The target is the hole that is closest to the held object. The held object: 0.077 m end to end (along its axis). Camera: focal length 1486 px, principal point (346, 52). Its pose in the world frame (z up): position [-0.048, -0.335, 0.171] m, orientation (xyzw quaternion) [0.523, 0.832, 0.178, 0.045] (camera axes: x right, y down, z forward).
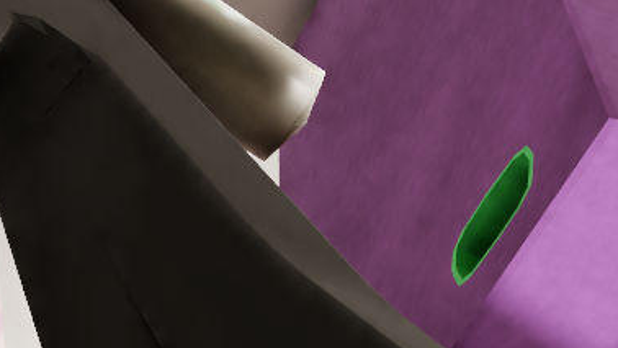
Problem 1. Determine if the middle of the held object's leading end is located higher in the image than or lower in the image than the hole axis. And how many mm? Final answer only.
0.9 mm higher

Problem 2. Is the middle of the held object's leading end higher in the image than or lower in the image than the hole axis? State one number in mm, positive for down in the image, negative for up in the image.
-0.9

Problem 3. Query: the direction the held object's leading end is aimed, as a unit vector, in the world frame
[0.11, 0.98, 0.18]

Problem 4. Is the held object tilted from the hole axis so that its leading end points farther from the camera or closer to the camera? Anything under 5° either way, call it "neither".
closer

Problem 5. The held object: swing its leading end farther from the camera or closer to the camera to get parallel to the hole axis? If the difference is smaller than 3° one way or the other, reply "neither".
farther

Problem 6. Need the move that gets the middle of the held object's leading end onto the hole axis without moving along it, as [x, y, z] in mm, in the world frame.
[1.1, 0.0, -0.4]

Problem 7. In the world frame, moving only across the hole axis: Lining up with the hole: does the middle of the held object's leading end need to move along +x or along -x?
+x

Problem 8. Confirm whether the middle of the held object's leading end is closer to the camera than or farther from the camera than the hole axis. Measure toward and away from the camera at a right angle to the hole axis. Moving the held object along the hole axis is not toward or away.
closer

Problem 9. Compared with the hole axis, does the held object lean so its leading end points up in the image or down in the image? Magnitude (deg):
9.2° down

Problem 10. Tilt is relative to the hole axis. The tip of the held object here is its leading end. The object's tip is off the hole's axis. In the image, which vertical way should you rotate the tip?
Up

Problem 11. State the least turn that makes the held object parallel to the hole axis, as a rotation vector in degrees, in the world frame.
[-11, 0, 6]

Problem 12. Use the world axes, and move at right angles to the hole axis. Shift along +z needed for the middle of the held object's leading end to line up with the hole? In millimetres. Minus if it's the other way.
-0.4
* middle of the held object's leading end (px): (305, 123)
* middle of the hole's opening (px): (492, 215)
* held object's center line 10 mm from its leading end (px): (179, 44)
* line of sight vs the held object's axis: 84.2°
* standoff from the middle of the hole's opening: 15.3 mm
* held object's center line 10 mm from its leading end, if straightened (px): (169, 66)
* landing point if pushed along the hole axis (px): (500, 206)
